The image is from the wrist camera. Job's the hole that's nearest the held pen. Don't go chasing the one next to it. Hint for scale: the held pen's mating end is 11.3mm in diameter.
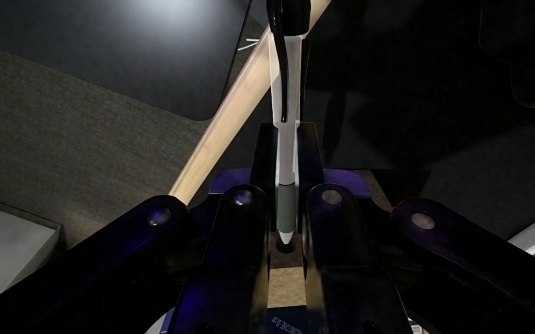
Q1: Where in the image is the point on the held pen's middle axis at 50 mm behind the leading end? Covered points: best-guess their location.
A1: [286, 185]

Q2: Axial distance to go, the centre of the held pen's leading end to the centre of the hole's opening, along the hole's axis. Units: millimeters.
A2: 2 mm

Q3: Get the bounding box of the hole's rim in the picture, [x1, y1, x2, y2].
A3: [275, 235, 296, 253]

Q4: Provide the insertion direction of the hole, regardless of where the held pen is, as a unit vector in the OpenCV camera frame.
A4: [0.04, 0.78, 0.63]

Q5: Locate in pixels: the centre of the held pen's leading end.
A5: [286, 241]

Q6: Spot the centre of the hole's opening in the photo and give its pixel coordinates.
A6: [286, 244]

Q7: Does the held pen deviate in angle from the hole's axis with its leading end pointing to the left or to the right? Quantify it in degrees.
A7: 0°

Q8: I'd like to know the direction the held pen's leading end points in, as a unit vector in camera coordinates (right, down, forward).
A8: [0.05, 0.73, 0.68]

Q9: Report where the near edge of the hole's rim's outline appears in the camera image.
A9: [285, 253]

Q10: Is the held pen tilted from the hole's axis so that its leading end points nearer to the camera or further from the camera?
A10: Further

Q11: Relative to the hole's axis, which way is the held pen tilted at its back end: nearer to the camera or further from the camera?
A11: Nearer

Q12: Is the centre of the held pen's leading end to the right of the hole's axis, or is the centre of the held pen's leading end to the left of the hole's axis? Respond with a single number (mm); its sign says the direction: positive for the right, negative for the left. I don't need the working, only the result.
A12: 0

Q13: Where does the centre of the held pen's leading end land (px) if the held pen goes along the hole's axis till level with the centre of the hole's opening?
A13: [286, 243]

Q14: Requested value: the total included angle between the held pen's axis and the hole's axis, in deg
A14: 4°
